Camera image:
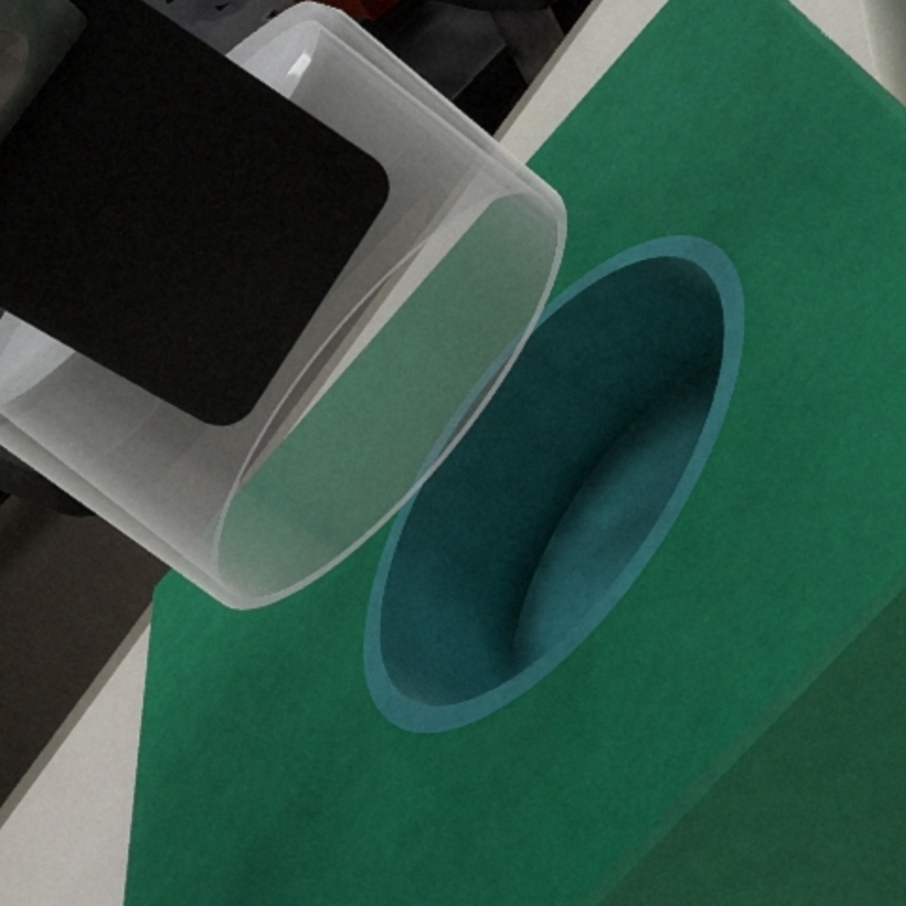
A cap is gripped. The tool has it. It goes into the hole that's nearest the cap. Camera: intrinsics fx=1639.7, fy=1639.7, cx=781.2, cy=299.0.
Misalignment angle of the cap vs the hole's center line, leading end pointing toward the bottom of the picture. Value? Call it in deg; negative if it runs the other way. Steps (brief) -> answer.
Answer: Leading end at (386, 386)
10 mm back along its center line: (297, 318)
If it were straight, that would be at (292, 326)
The difference has a component of 9.2 px toward the top of the picture
At about 11.81 px/mm, that's 9.2 / 11.81 = 0.8 mm
Its rear end leans asin(0.8 / 10) = 5° that way, so its leading end points toward the bottom of the picture
Final answer: 5
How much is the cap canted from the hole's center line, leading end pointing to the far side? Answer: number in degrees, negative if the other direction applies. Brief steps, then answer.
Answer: Leading end at (386, 386)
10 mm back along its center line: (297, 318)
If it were straight, that would be at (292, 326)
The difference has a component of 0.7 px to the far side
At about 3.25 px/mm, that's 0.7 / 3.25 = 0.2 mm
Its rear end leans asin(0.2 / 10) = 1° that way, so its leading end points to the near side
Final answer: -1
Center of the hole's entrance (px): (543, 468)
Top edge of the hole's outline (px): (682, 256)
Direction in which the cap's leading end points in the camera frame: [0.66, 0.61, 0.45]
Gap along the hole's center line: 16.6 mm
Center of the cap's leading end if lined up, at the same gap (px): (400, 375)
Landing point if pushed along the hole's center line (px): (529, 477)
